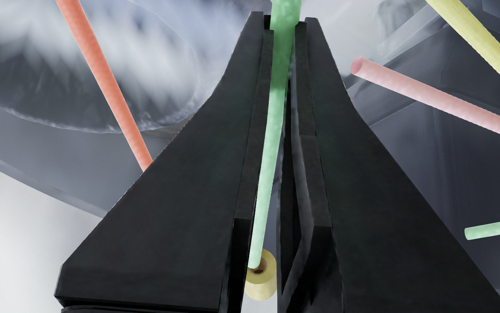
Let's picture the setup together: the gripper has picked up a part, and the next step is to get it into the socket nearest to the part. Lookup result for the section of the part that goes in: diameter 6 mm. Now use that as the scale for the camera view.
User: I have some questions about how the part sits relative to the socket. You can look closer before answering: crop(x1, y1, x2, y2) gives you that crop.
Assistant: crop(220, 200, 320, 300)
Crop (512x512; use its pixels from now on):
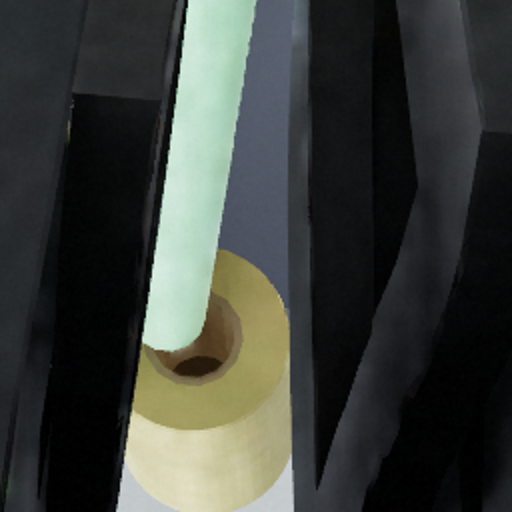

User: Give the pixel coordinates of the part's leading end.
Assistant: [166, 314]

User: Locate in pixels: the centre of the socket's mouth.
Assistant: [192, 336]

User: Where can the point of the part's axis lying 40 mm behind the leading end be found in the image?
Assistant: [197, 89]

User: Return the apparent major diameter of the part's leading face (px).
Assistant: 76 px

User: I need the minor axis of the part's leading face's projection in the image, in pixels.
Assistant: 70 px

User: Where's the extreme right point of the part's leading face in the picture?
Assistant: [204, 310]

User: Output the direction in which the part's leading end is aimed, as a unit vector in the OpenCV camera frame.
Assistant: [-0.05, 0.53, 0.85]

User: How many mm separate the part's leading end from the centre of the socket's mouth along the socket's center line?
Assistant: 4.8 mm

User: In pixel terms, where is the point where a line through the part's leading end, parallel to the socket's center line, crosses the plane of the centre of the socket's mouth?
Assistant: [170, 332]

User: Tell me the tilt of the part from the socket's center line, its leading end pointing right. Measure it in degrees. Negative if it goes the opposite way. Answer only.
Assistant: -6.6

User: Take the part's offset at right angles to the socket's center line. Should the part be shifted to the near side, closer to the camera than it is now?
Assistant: Yes

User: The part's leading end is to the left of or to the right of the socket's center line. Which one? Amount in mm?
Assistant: Left, 1.7 mm

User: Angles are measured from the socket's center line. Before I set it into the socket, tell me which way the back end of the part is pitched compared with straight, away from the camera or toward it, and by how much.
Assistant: Away from the camera by 4.1°

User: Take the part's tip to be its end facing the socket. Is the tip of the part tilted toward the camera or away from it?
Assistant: toward
